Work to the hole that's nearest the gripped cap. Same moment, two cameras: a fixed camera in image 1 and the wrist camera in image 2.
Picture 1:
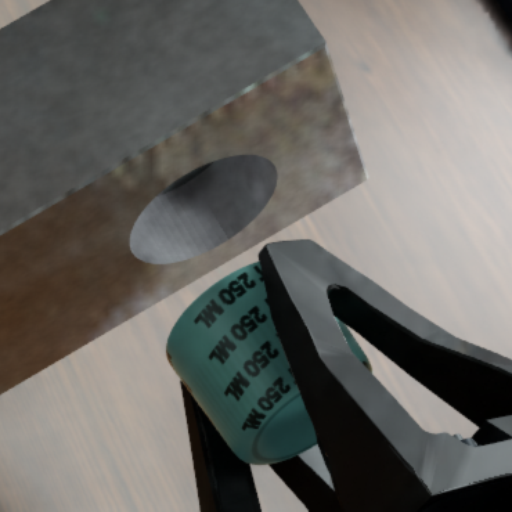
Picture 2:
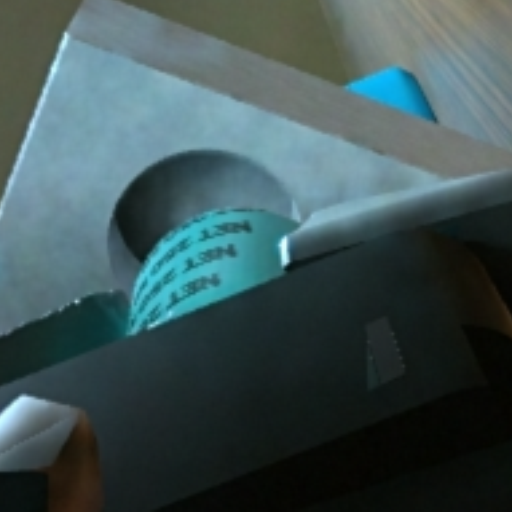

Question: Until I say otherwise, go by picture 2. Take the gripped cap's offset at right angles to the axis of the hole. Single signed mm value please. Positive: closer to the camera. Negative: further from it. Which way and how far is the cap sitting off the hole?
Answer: -1.0

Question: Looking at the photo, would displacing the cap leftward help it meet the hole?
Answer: Yes

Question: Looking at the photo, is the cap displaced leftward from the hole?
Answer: No

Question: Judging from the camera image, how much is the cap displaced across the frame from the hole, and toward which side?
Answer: 5.3 mm toward the right

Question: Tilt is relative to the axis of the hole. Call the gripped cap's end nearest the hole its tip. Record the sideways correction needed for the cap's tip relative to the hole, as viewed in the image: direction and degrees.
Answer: Left, 4°

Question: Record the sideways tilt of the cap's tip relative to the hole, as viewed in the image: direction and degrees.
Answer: Right, 4°

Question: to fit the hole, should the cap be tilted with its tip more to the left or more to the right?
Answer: left
